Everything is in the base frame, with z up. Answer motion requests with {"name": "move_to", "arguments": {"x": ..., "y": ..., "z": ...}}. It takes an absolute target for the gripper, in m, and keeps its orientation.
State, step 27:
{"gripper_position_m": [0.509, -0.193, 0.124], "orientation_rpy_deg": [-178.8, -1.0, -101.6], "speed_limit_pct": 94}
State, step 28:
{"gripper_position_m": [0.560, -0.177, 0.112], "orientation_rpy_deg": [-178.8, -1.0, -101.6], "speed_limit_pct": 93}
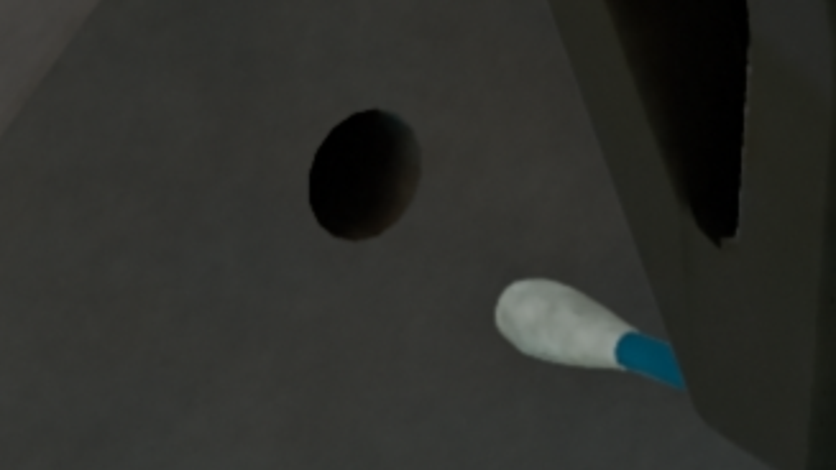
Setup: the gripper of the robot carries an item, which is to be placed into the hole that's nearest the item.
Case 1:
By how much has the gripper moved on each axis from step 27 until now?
[0.051, 0.016, -0.012]
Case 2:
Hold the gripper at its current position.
{"name": "move_to", "arguments": {"x": 0.560, "y": -0.177, "z": 0.112}}
